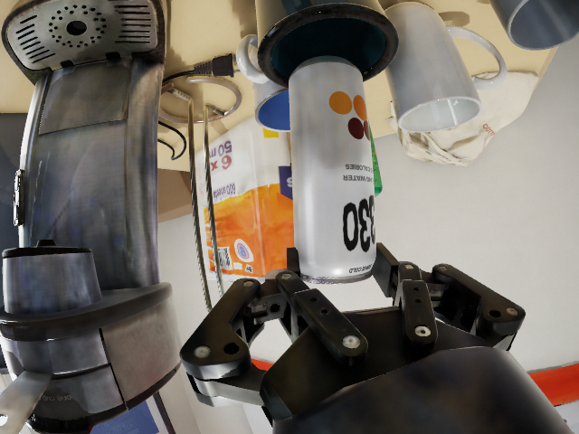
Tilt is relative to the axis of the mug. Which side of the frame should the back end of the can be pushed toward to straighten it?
Right
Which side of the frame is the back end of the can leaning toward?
Left
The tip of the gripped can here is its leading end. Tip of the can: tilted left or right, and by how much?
Right by 5°
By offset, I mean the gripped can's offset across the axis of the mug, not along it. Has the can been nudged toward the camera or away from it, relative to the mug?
Away from it
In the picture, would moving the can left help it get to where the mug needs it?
No
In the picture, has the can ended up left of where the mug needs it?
Yes
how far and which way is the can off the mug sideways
6.4 mm left
